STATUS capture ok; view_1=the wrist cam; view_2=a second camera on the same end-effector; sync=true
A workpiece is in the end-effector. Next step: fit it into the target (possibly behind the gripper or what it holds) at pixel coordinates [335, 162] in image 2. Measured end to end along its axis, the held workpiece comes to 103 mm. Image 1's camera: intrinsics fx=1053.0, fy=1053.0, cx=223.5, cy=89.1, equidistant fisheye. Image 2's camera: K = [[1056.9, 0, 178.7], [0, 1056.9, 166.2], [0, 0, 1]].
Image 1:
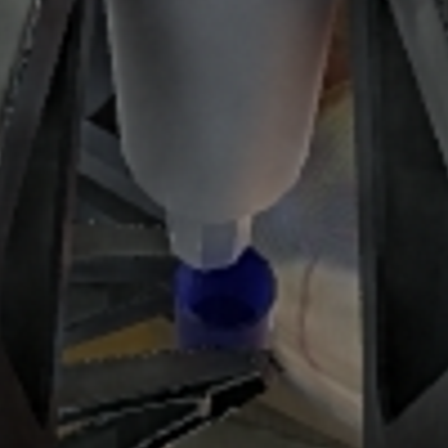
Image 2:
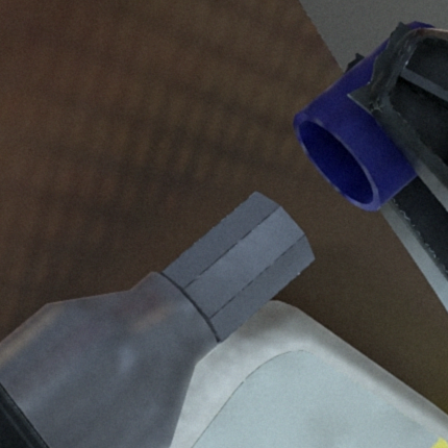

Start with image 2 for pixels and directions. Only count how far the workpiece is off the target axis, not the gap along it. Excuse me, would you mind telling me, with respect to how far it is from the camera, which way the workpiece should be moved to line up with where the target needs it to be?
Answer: Nearer the camera
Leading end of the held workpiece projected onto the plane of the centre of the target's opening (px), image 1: (206, 263)
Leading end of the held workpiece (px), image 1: (208, 233)
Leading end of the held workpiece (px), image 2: (281, 228)
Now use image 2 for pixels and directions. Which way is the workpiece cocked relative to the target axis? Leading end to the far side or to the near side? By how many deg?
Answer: Far side, 4°
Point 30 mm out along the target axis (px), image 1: (232, 198)
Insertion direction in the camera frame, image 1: [-0.03, 0.60, 0.80]
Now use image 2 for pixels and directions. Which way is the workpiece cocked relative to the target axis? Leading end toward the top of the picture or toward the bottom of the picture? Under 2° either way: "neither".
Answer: neither
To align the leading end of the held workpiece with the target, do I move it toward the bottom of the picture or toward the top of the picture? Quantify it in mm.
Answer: Up, 2.2 mm
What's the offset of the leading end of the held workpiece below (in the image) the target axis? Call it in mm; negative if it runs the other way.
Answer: 2.2
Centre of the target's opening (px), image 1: (225, 286)
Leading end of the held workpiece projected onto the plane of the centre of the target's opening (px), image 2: (337, 180)
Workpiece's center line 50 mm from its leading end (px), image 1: (214, 68)
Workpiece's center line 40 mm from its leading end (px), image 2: (69, 414)
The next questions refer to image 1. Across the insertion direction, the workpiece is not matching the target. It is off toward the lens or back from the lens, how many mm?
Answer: Back from the lens, 4.1 mm.
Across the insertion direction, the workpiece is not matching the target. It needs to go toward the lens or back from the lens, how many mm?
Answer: Toward the lens, 4.1 mm.
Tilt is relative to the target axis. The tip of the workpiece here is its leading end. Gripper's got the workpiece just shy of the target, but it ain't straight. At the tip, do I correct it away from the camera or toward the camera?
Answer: Toward
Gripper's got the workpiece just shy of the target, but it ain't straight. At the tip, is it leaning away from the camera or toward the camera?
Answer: Away
